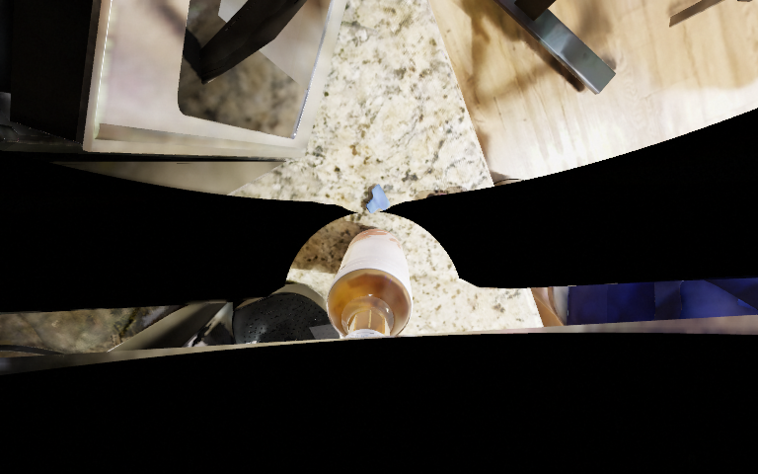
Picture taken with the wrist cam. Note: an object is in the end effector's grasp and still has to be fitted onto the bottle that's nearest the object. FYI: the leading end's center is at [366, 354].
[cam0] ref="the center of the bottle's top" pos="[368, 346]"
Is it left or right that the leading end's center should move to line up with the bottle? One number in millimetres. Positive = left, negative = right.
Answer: -0.5
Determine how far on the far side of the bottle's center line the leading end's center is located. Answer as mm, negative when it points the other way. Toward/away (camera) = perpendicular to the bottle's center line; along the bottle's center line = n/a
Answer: -4.5
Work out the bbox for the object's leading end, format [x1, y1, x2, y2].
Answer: [338, 328, 394, 378]
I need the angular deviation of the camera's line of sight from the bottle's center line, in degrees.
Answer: 30.9
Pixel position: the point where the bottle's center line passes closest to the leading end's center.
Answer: [366, 361]
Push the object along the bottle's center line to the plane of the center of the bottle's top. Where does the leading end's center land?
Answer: [368, 339]
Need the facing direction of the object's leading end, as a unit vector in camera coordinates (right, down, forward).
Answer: [0.03, -0.26, 0.97]
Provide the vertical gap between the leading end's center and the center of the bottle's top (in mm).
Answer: 15.5
